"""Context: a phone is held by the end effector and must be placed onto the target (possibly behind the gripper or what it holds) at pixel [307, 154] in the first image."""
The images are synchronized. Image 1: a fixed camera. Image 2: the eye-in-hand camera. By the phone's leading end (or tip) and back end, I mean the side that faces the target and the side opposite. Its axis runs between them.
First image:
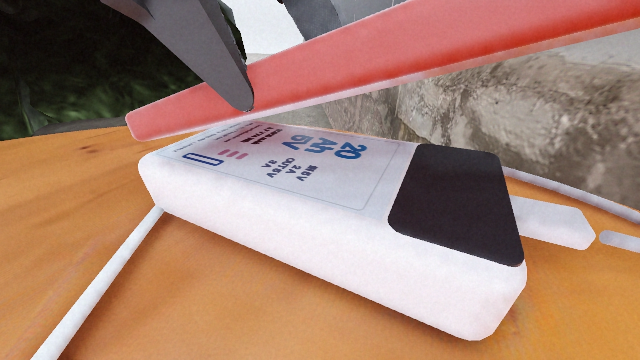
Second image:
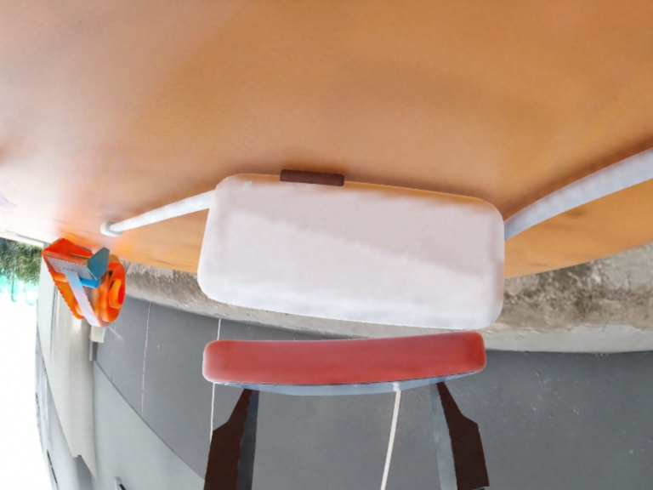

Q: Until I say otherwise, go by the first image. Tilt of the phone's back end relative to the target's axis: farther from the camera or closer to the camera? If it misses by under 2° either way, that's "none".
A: farther

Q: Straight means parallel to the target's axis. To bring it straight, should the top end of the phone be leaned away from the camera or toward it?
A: Lean it 14.2 degrees toward the camera.

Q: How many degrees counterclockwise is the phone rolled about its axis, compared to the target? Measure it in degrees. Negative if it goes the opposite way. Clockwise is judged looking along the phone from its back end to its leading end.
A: 1.5

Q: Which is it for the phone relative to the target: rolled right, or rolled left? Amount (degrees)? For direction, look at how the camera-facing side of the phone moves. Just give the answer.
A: 1.5° right

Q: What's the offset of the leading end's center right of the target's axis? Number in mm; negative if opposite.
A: 21

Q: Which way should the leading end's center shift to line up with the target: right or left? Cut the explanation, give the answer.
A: left

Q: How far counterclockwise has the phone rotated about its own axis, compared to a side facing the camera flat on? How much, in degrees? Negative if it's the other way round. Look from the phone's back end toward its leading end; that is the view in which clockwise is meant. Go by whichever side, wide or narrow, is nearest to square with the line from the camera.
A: -17.7

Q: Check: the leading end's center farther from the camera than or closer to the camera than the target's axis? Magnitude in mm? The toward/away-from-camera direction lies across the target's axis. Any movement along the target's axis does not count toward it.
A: 6 mm closer

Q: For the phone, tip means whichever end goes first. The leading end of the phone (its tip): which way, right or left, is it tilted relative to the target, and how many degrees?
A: Right, 10.6°

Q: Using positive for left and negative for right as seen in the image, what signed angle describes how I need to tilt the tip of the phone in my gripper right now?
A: 10.6°

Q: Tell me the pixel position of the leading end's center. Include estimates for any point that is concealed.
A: (362, 91)

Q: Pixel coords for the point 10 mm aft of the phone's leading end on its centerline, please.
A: (357, 60)

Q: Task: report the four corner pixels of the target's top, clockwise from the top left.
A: (134, 156), (237, 116), (499, 152), (533, 278)

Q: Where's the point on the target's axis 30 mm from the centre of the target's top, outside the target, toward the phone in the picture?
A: (302, 79)

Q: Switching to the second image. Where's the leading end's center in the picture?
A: (343, 370)

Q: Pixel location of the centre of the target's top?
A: (343, 317)

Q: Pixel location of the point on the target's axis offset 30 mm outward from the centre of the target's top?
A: (335, 385)

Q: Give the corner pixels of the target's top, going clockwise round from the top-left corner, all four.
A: (195, 298), (499, 331), (391, 320), (291, 309)

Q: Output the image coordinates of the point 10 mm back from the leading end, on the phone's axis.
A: (344, 389)

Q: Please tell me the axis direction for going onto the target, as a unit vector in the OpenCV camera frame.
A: [0.12, -0.97, 0.21]

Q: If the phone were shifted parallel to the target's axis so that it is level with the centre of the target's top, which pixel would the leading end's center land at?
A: (349, 317)

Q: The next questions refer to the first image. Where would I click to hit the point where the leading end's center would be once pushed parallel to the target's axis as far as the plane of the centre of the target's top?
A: (359, 160)

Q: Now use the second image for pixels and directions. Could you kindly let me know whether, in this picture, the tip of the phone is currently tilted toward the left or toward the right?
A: The tip is tilted toward the left.

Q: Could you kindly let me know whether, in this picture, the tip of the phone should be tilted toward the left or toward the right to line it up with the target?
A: The tip should be tilted toward the right.

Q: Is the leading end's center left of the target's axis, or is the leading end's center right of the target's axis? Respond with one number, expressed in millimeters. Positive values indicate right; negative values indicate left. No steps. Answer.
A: 3

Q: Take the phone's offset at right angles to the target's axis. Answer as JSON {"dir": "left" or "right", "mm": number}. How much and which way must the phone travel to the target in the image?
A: {"dir": "left", "mm": 3}

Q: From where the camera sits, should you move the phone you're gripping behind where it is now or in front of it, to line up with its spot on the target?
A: In front

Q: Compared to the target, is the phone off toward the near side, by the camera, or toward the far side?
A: Toward the far side, 22 mm.
